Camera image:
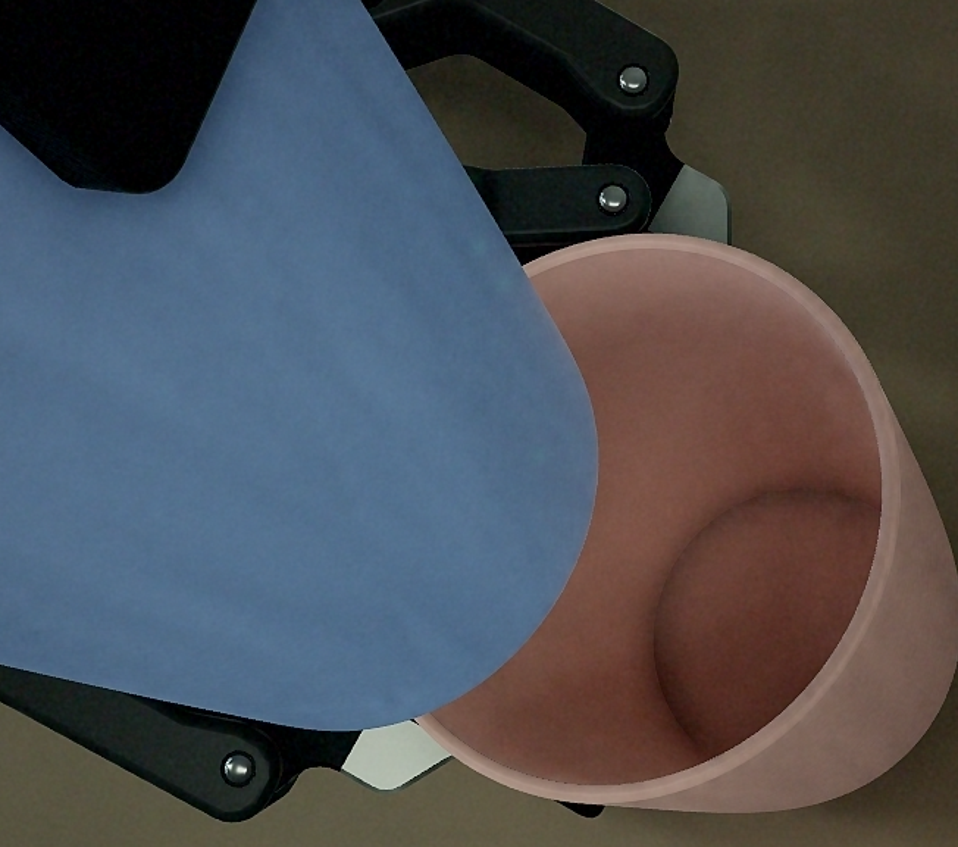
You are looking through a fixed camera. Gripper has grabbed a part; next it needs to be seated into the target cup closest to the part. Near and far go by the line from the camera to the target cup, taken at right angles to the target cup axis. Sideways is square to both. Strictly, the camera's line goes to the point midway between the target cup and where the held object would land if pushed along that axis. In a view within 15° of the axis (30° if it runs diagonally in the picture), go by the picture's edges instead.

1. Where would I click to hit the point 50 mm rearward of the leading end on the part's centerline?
(135, 319)
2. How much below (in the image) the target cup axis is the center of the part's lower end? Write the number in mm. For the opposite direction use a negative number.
14.2
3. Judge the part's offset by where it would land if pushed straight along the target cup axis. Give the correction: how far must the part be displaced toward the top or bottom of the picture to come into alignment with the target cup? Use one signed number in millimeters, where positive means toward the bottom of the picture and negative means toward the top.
-14.2 mm
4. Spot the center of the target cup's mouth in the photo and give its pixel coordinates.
(607, 504)
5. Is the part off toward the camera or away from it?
away
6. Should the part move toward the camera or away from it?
toward
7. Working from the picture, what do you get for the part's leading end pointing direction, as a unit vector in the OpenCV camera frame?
[0.45, 0.42, 0.79]
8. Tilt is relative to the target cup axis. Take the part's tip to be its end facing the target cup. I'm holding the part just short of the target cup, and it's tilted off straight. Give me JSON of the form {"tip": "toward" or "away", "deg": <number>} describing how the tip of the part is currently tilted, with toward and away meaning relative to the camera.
{"tip": "toward", "deg": 7}
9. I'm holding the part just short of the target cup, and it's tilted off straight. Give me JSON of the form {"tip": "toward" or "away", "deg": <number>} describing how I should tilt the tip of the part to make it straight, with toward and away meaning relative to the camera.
{"tip": "away", "deg": 7}
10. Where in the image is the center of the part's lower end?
(398, 510)
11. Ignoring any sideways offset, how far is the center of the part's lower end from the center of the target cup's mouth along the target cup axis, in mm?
31.6 mm
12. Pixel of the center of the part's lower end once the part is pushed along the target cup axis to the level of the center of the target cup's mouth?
(507, 567)
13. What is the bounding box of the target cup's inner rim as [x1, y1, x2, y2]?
[365, 249, 880, 784]
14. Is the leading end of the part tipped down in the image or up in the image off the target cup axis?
Down
